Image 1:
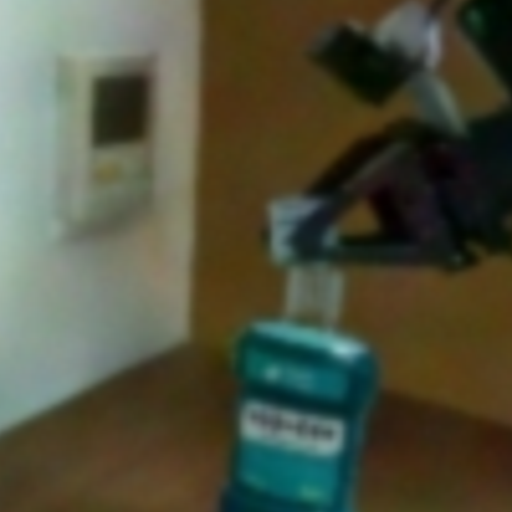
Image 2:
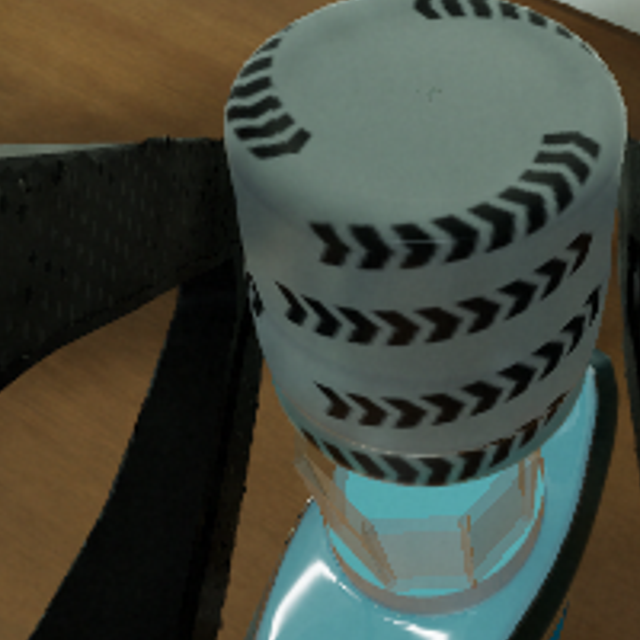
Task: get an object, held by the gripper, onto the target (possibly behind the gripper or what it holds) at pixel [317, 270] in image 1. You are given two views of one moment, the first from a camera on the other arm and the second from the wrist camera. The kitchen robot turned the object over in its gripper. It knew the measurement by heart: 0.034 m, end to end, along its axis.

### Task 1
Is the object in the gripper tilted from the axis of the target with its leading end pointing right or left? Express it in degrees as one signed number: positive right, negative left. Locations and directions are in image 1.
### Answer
9.4

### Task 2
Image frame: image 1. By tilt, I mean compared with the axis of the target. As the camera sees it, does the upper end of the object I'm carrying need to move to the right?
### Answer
Yes

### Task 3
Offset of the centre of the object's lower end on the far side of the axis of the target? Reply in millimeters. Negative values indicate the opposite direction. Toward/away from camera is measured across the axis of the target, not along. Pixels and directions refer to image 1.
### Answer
0

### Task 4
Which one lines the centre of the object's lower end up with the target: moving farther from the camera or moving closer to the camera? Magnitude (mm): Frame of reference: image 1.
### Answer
0 mm

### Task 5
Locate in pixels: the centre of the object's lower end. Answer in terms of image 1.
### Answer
[306, 262]

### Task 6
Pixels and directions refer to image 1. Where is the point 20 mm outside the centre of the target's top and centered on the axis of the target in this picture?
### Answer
[320, 234]

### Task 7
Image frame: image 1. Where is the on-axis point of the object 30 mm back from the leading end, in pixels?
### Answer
[301, 207]

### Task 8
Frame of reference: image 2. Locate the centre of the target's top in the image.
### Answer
[417, 409]

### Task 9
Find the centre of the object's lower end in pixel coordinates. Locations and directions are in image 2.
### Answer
[432, 345]

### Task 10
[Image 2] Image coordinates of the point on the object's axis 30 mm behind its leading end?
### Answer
[429, 127]

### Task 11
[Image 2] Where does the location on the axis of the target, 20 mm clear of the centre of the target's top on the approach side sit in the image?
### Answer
[399, 319]

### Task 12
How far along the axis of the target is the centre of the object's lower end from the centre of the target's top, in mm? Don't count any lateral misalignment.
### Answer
4 mm

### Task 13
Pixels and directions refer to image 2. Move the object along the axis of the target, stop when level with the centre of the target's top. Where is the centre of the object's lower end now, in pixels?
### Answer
[434, 360]

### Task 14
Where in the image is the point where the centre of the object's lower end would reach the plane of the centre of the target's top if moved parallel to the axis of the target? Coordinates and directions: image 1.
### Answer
[305, 268]

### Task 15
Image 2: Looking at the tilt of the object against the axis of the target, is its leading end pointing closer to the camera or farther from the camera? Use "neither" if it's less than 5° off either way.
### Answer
Closer

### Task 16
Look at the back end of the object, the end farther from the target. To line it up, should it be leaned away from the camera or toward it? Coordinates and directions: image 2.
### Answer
Toward it
